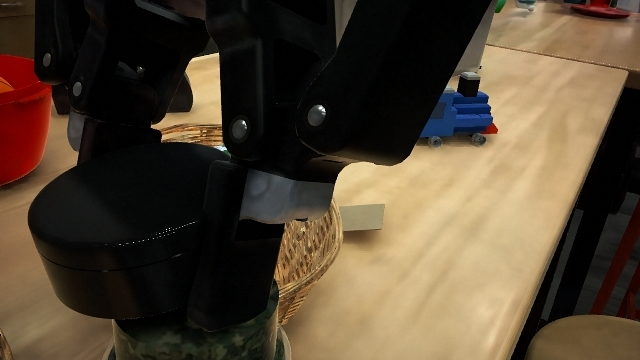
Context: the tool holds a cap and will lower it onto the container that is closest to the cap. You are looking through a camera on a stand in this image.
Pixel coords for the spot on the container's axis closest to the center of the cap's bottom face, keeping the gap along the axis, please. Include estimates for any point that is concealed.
(197, 267)
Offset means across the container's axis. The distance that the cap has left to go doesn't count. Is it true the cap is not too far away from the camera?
No
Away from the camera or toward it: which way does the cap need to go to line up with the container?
toward
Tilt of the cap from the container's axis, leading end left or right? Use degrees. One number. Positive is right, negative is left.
+9
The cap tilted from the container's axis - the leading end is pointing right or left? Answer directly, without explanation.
right
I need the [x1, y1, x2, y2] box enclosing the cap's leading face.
[52, 200, 251, 320]
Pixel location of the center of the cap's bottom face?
(155, 250)
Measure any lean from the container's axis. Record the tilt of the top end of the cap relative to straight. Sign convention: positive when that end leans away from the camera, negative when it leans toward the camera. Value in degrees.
-2°
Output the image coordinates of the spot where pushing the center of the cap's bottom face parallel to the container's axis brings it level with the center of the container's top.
(157, 275)
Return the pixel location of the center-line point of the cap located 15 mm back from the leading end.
(142, 201)
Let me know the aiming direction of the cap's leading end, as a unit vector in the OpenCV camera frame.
[0.07, 0.87, 0.49]
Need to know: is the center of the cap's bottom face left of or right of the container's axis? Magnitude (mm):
left, 9.8 mm
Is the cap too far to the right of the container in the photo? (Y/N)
N
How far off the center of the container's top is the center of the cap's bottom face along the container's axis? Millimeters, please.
7.6 mm
